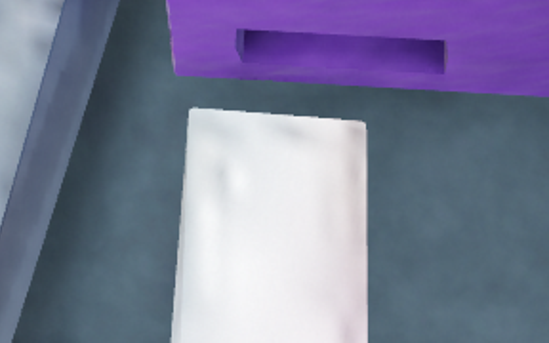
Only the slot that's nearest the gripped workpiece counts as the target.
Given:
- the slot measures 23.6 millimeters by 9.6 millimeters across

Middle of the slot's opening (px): [341, 52]
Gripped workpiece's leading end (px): [276, 124]
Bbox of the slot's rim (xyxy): [235, 29, 447, 74]
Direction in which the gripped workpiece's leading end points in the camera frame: [0.07, -0.87, 0.48]
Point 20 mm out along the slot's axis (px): [336, 228]
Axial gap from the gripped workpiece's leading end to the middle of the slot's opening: 7 mm
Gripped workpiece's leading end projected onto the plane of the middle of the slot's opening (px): [279, 68]
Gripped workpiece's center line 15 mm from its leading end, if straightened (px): [269, 256]
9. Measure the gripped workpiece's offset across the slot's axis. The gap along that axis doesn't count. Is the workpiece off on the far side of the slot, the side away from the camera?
Yes
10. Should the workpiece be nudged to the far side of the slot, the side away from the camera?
No
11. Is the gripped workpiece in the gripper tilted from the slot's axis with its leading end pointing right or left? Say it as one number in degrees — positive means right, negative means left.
-0.6
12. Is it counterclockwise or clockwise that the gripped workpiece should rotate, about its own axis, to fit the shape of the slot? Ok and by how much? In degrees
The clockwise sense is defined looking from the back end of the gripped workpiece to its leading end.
7.1° counterclockwise
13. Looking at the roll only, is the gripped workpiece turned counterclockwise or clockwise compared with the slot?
Clockwise
